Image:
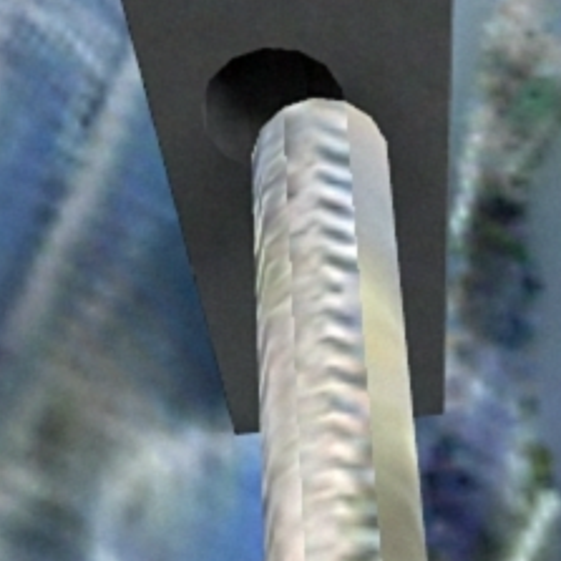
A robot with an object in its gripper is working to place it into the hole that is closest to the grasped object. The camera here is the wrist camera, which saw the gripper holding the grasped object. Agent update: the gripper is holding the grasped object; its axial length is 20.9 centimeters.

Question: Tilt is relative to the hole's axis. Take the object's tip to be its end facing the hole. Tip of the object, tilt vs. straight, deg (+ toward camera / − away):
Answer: -6°

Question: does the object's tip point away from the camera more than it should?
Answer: yes

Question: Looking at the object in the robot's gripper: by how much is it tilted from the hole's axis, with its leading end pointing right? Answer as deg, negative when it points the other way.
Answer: 0

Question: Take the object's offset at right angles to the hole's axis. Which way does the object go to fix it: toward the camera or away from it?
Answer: Toward the camera, 2 mm.

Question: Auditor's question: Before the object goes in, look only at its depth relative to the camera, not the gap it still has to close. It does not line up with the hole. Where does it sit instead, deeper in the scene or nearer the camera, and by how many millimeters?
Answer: Deeper in the scene, 2 mm
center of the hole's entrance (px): (273, 112)
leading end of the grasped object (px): (320, 161)
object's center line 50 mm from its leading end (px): (338, 462)
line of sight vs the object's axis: 38 degrees
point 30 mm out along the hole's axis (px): (282, 298)
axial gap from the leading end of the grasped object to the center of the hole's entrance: 7 mm
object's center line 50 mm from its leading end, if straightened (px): (340, 491)
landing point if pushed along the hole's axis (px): (317, 118)
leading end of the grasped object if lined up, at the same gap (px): (275, 154)
